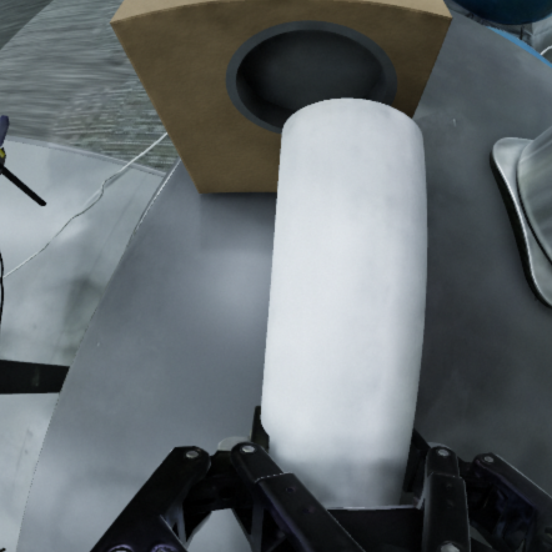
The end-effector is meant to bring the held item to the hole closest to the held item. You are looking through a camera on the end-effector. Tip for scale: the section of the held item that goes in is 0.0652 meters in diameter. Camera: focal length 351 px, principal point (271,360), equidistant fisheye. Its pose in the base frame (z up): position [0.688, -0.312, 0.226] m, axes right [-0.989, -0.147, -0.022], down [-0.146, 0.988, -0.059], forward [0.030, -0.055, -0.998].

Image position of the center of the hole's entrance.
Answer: (311,88)
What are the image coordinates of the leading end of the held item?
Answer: (352,139)
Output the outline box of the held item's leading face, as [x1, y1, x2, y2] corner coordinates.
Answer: [282, 97, 422, 170]
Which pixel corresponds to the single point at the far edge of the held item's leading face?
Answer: (350,169)
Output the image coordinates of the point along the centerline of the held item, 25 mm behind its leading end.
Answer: (351,185)
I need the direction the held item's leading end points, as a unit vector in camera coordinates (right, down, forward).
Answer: [0.07, -0.99, -0.08]
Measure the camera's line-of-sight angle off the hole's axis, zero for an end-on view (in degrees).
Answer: 42
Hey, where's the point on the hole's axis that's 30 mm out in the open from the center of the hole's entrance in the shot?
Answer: (311,132)
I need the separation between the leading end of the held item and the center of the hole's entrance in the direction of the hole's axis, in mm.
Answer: 23
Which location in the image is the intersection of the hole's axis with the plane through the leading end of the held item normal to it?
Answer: (311,120)
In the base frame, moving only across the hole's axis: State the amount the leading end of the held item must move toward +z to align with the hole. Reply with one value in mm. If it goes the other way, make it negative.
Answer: 11
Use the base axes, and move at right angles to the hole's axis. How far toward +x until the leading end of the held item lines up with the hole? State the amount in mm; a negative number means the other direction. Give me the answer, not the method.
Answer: 20
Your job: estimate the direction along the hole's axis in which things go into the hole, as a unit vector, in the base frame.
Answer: [0.10, -1.00, 0.00]
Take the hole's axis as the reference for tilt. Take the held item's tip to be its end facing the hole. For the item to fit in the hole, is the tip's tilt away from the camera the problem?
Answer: No
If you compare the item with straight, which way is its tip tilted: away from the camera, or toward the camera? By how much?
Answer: Toward the camera, 8 degrees
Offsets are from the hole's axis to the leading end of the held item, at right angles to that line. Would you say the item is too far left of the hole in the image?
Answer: No
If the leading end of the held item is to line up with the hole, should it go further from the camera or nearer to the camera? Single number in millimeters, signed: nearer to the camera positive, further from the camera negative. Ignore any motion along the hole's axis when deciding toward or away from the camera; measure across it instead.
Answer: 13
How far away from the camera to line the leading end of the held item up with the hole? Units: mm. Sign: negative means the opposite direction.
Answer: -13
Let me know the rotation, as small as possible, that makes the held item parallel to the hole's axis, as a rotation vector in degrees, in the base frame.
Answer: [8, 1, 1]
